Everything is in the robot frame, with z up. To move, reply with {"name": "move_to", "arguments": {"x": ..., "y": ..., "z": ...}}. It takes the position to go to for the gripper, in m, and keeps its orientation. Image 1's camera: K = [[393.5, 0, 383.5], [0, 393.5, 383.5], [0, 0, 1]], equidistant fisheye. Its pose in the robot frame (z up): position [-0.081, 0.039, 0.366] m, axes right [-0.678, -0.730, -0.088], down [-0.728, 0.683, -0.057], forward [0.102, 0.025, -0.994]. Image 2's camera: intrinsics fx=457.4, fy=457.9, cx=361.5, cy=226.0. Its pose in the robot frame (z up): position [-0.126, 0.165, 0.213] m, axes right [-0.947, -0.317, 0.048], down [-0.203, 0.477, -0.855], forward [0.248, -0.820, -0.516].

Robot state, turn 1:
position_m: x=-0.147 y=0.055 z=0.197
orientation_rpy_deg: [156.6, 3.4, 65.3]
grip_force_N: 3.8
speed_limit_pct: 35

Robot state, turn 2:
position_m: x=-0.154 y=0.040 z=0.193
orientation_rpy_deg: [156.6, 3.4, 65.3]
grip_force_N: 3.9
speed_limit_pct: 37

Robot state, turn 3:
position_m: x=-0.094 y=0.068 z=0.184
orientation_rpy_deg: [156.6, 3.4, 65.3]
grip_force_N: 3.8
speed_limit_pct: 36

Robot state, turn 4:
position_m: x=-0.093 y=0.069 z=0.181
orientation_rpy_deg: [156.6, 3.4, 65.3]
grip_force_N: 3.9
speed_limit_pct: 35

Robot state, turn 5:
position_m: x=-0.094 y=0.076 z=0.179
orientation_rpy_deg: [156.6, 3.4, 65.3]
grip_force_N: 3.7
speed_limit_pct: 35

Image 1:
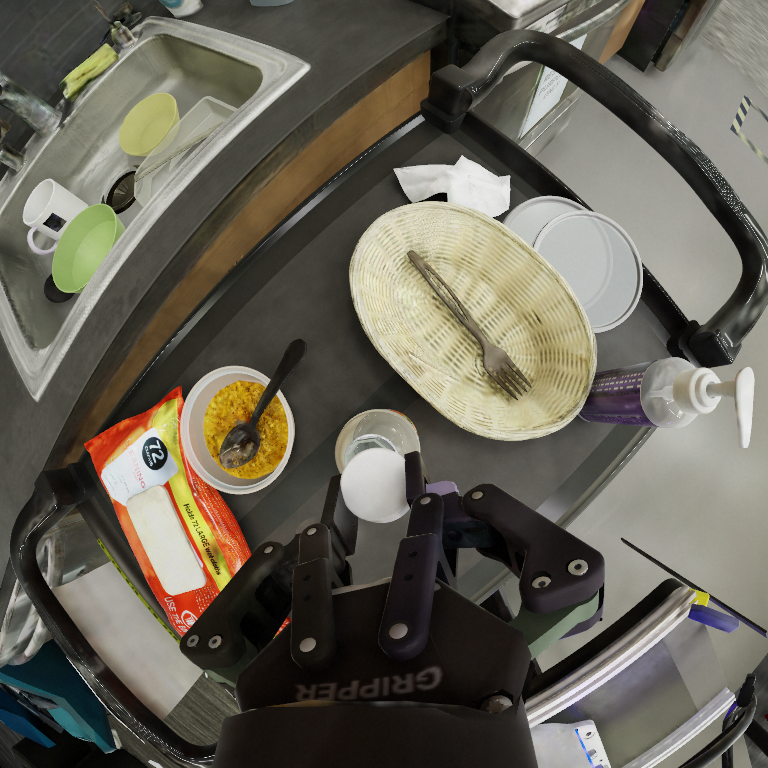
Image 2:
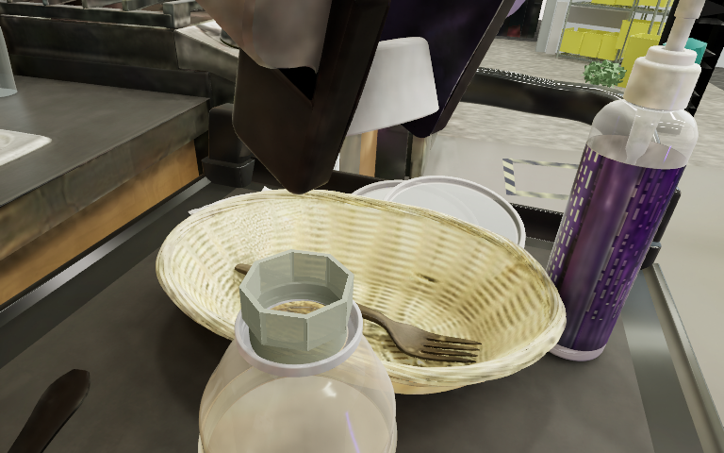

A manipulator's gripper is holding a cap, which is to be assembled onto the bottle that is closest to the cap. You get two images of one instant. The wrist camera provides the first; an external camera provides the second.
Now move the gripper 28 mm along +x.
{"name": "move_to", "arguments": {"x": -0.066, "y": 0.076, "z": 0.179}}
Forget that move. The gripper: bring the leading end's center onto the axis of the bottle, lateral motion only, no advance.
{"name": "move_to", "arguments": {"x": -0.082, "y": 0.080, "z": 0.179}}
